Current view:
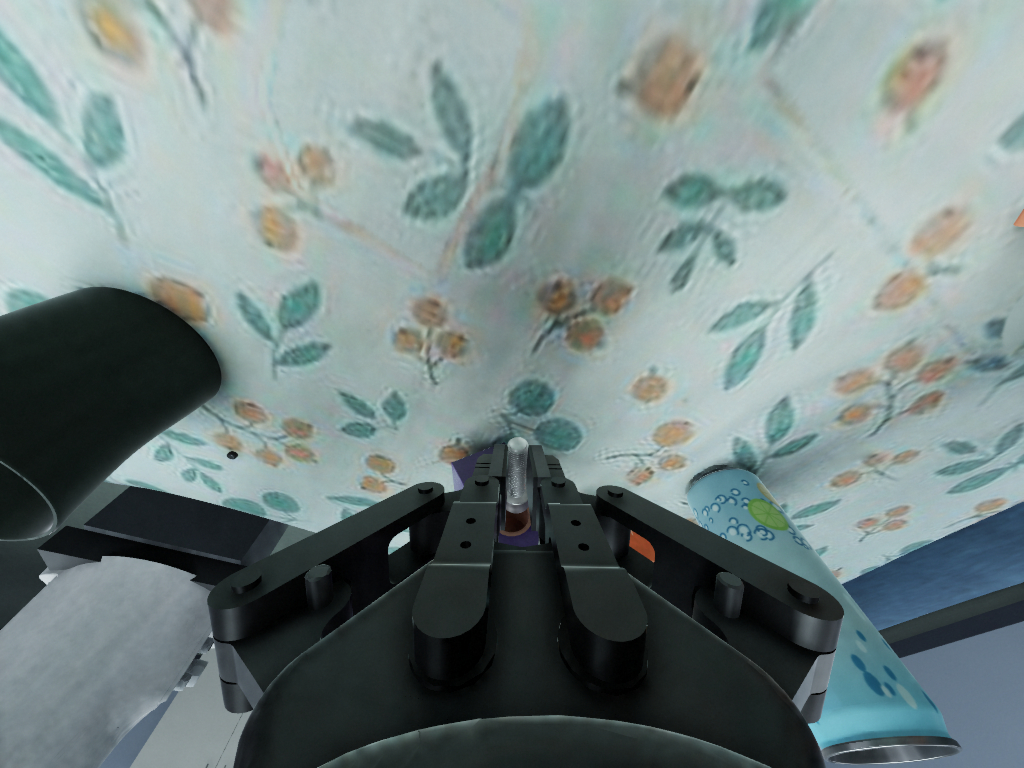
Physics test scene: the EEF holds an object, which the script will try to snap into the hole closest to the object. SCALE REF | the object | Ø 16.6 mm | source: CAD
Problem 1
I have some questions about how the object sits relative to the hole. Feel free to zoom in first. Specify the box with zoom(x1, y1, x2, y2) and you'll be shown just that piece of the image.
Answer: zoom(430, 430, 580, 580)
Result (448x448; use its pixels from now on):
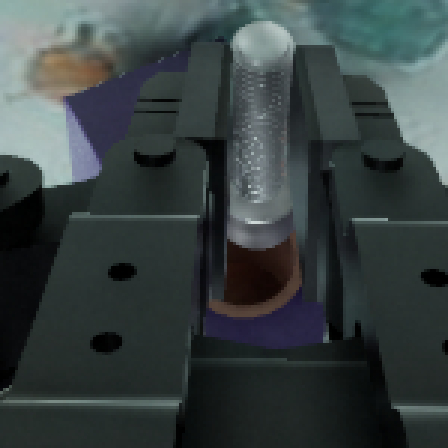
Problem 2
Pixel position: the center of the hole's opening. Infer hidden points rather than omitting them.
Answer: (242, 256)
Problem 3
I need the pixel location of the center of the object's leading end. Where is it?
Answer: (256, 209)
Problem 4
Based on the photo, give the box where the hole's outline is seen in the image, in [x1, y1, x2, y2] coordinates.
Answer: [190, 210, 294, 305]
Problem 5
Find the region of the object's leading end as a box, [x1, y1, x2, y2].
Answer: [213, 170, 300, 251]
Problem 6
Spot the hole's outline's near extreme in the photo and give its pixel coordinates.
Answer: (239, 305)
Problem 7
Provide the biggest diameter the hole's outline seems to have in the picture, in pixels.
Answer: 105 px
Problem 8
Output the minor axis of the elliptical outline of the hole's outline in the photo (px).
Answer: 94 px
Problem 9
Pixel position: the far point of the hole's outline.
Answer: (245, 210)
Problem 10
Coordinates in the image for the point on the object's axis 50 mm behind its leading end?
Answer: (263, 42)
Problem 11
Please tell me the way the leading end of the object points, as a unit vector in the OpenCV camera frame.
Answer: [-0.01, 0.76, 0.65]
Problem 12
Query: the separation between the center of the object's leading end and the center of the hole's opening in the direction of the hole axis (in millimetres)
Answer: 14.4 mm
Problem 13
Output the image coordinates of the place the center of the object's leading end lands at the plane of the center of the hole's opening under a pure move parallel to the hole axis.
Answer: (254, 254)
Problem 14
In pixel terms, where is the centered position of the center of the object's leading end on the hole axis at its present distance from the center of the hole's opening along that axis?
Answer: (244, 210)
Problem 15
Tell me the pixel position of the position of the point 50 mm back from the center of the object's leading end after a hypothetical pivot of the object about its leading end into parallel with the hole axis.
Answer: (268, 16)
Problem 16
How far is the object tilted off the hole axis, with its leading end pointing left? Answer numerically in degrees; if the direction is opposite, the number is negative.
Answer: -1
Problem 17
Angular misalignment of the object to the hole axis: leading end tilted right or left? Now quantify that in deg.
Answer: Right, 1 degree
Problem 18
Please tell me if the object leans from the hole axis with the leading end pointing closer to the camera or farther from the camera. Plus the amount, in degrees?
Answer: Farther, 7 degrees
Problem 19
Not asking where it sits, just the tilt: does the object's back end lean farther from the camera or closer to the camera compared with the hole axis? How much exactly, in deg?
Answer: Closer, 7 degrees
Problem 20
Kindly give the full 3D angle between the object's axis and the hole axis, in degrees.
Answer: 7 degrees
